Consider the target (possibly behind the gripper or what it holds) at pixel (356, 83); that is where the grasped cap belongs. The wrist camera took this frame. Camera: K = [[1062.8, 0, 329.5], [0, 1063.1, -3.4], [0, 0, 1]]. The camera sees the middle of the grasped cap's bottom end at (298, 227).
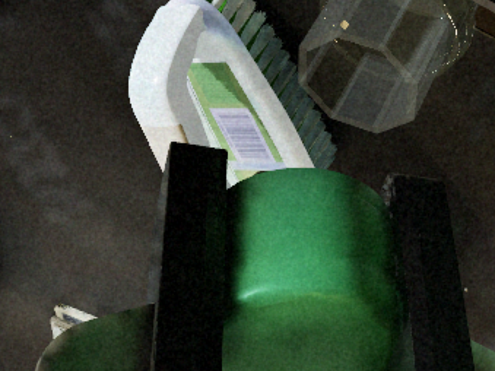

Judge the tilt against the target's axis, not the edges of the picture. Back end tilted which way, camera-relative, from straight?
Toward the camera.
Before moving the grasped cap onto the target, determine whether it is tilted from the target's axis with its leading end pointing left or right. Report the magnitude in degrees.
23.2° left
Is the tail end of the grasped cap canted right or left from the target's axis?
Right
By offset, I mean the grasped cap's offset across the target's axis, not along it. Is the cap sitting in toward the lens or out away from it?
out
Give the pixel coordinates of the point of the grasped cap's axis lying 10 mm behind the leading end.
(299, 291)
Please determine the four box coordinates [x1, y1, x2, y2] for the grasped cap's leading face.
[205, 165, 391, 282]
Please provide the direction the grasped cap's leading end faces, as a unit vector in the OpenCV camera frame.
[-0.04, -0.65, 0.76]
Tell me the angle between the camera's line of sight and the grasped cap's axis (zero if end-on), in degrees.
52.5
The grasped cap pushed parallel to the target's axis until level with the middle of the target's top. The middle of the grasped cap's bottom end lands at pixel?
(367, 100)
